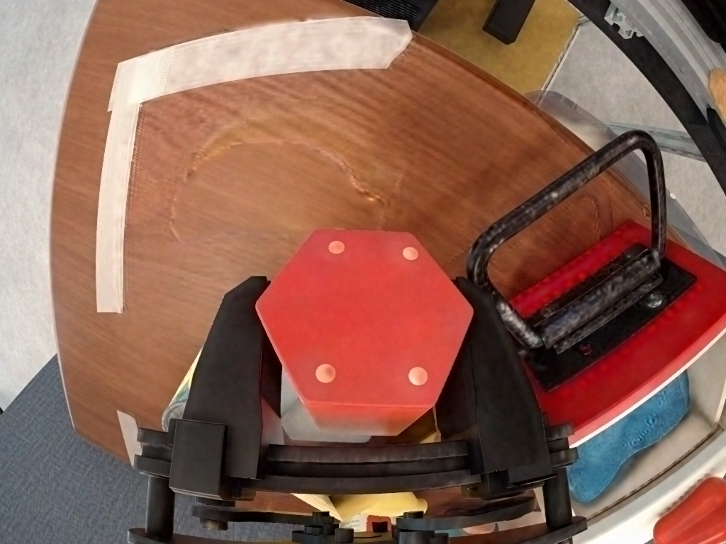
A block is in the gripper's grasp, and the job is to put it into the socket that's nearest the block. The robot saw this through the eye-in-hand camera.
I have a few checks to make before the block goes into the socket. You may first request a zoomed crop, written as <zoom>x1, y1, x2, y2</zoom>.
<zoom>140, 164, 520, 544</zoom>
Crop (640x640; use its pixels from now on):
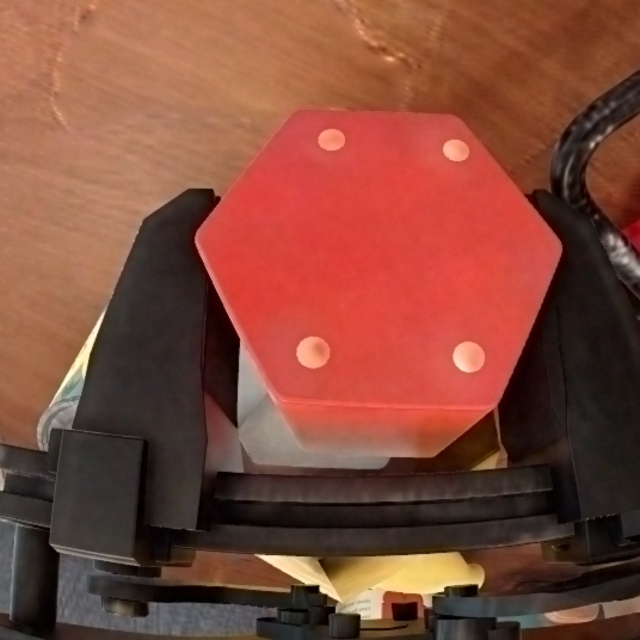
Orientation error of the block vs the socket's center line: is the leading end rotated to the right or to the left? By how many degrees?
3 degrees left
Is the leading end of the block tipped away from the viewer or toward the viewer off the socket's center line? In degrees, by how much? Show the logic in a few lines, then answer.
If it were straight, the block would be seen about 35° from end-on
It's seen about 17° from end-on
Its rear end leans 35 - 17 = 18° toward the viewer, so its leading end points away from the viewer
Answer: 18 degrees away
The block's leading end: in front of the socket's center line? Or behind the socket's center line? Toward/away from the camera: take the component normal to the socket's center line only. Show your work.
Leading end at [367, 349], socket at [320, 374]
Gap along the axis ≈ 8.5 mm
Pushed straight in, it lands at [370, 376]
Its miss has a component of 9.2 px toward the viewer
Scale that way ≈ 4.55 px/mm
Offset = 9.2 / 4.55 = 2.0 mm
Answer: In front
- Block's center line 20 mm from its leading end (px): [373, 307]
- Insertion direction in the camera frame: [0.05, 0.78, 0.62]
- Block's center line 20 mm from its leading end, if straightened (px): [359, 271]
